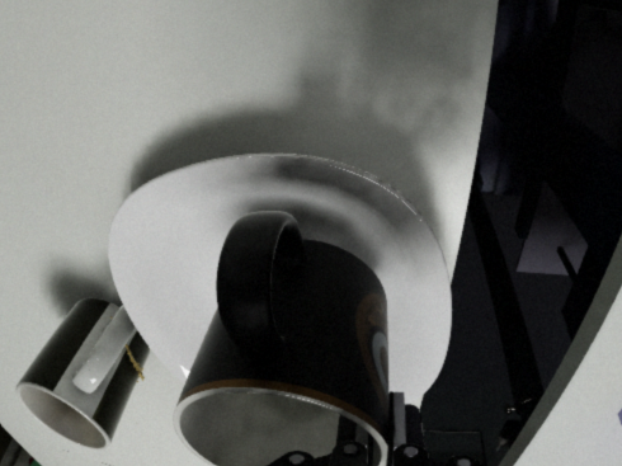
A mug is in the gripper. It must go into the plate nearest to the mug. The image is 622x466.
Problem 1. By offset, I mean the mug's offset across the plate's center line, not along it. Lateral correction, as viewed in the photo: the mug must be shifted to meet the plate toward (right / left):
Left
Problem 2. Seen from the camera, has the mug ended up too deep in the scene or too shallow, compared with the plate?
Too shallow
